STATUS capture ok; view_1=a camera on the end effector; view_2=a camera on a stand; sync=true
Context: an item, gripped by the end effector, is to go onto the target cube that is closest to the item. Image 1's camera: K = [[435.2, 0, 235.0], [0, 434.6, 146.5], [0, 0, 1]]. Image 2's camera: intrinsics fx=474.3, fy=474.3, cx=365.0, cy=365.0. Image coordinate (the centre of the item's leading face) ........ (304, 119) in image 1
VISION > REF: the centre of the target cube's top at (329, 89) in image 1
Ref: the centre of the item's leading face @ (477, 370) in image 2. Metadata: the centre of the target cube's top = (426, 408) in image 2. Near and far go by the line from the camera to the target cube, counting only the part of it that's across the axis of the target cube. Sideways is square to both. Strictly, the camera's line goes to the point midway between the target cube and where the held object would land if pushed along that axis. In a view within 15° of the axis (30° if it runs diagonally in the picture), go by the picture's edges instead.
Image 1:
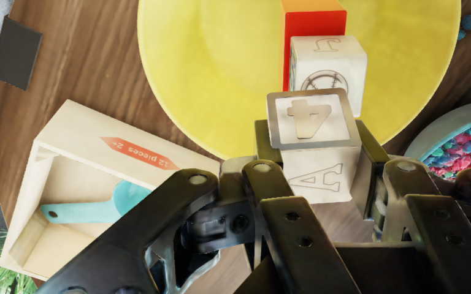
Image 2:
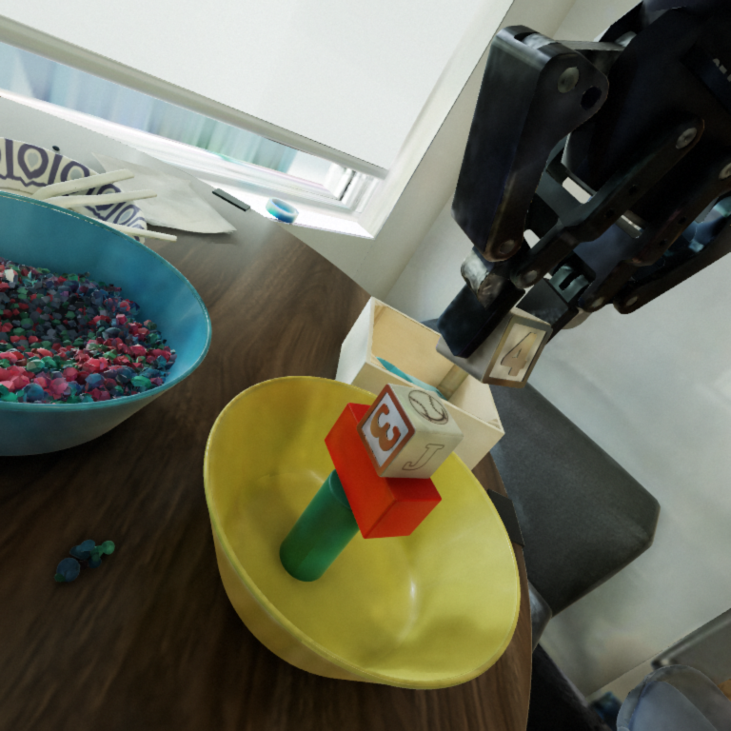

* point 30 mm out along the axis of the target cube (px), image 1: (342, 120)
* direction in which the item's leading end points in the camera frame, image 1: [-0.02, -0.71, 0.70]
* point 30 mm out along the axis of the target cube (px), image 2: (466, 358)
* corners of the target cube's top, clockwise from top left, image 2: (387, 381), (435, 390), (466, 436), (415, 431)
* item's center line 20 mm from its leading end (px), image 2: (498, 328)
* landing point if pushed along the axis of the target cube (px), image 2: (445, 409)
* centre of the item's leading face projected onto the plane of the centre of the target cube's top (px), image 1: (298, 93)
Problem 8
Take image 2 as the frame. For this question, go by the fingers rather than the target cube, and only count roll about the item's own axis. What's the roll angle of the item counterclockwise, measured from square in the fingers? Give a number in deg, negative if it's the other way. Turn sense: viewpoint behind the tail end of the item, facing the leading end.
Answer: 5.7
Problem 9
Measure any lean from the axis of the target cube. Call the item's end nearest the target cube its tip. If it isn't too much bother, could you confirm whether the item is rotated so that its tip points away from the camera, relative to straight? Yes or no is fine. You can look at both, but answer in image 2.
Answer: No
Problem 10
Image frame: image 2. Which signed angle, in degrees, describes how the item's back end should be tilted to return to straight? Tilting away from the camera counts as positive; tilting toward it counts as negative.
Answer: -7.0°
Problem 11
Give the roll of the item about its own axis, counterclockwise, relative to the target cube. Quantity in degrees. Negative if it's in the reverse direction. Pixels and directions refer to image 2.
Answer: 3.3
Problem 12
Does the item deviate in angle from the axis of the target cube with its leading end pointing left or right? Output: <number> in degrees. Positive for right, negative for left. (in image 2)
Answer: 12.9
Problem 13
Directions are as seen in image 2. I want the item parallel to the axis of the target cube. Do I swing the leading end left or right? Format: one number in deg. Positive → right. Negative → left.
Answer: -12.9
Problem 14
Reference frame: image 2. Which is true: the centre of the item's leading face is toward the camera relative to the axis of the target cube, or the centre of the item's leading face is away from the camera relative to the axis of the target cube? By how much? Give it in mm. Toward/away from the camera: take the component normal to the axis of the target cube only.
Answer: away, 12.1 mm
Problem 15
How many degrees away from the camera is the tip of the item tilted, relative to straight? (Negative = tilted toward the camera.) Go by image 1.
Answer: -14.4°
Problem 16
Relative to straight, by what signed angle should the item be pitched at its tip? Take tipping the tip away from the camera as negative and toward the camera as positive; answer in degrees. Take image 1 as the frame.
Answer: -14.4°
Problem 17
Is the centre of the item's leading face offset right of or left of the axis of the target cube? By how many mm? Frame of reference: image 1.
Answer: left, 13.6 mm
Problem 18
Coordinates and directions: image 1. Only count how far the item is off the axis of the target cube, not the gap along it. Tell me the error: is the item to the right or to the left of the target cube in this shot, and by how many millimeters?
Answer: To the left, 13.6 millimeters
